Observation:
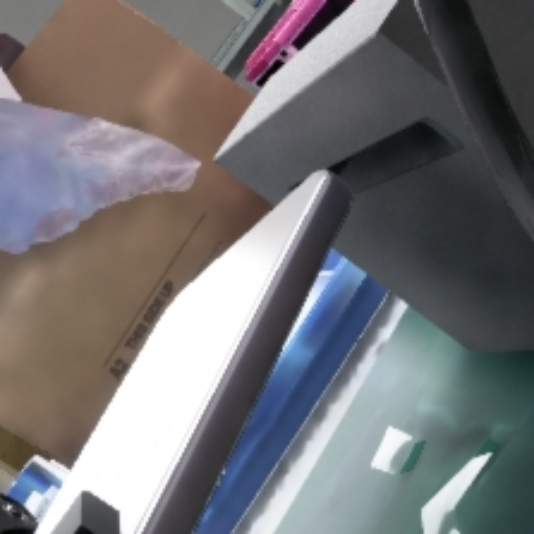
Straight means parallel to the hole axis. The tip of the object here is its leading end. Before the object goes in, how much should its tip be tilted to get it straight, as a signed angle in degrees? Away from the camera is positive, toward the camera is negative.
-24°
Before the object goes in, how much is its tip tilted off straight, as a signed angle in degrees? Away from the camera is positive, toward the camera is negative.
+24°
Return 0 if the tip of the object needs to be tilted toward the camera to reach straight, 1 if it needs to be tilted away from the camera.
0
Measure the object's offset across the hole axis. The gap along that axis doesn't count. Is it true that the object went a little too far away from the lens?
Yes
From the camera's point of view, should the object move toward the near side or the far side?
Toward the near side.
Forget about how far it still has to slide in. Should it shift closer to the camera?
Yes
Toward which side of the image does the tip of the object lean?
Left
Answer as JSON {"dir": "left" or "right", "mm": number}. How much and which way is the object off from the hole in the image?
{"dir": "left", "mm": 11.4}
